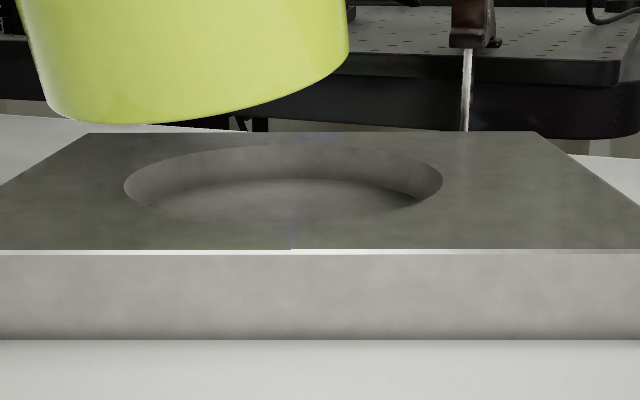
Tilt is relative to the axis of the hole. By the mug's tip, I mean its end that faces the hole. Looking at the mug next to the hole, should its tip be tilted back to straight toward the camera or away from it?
Its tip should be tilted back toward the camera.
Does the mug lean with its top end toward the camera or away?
toward
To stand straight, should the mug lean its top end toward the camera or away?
away
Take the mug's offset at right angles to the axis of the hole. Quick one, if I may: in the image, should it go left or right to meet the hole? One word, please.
right
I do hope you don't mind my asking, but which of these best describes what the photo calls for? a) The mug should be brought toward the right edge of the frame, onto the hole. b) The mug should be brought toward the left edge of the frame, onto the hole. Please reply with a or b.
a
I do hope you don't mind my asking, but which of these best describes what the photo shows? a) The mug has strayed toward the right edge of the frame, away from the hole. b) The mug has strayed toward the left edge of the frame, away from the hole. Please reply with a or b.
b
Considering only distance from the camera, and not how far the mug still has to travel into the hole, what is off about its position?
It is too far from the camera
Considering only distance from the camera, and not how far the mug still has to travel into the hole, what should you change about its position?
Move it closer to the camera
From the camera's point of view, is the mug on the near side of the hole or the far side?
The far side.
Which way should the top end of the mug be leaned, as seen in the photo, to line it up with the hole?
Right
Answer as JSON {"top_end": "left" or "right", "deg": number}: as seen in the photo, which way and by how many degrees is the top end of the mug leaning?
{"top_end": "left", "deg": 8}
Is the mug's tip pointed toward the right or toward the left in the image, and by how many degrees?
Toward the right, 8°
